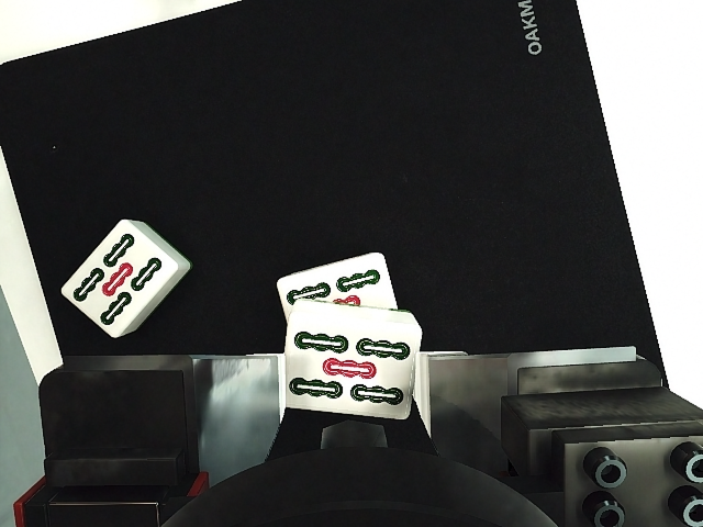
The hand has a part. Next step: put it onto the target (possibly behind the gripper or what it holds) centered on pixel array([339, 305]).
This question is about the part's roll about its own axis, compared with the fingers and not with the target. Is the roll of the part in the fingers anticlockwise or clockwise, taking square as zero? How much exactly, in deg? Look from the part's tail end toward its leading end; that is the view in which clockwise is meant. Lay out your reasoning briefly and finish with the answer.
Across its leading end, its midline runs from x=290, y=339 to x=407, y=352
Square in the fingers, that would run from x=290, y=347 to x=408, y=345
So it's rolled about 7° clockwise
Final answer: 7 degrees clockwise
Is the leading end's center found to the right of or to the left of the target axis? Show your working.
Leading end at x=349, y=346, target at x=339, y=305
Gap along the axis ≈ 9.3 mm
Pushed straight on, it lands at x=349, y=341
Its miss has a component of 9.2 px to the right
Scale that way ≈ 2.54 px/mm
Offset = 9.2 / 2.54 = 3.6 mm
Final answer: right
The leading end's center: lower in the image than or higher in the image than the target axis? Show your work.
Leading end at x=349, y=346, target at x=339, y=305
Gap along the axis ≈ 9.3 mm
Pushed straight on, it lands at x=349, y=341
Its miss has a component of 35.6 px toward the bottom of the picture
Scale that way ≈ 2.53 px/mm
Offset = 35.6 / 2.53 = 14.1 mm
Final answer: lower
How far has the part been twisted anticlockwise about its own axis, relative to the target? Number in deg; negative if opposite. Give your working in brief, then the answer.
Across its leading end, its midline runs from x=290, y=339 to x=407, y=352
Matched to the target, that would run from x=291, y=359 to x=406, y=332
So it's rolled about 20° clockwise
Final answer: -20
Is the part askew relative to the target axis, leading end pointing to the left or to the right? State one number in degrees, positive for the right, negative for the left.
-1
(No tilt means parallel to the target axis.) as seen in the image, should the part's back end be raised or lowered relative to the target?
it should be raised.
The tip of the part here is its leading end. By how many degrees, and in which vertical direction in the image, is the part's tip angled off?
7° up
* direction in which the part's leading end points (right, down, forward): [-0.02, -0.15, 0.99]
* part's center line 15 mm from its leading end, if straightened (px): x=349, y=355
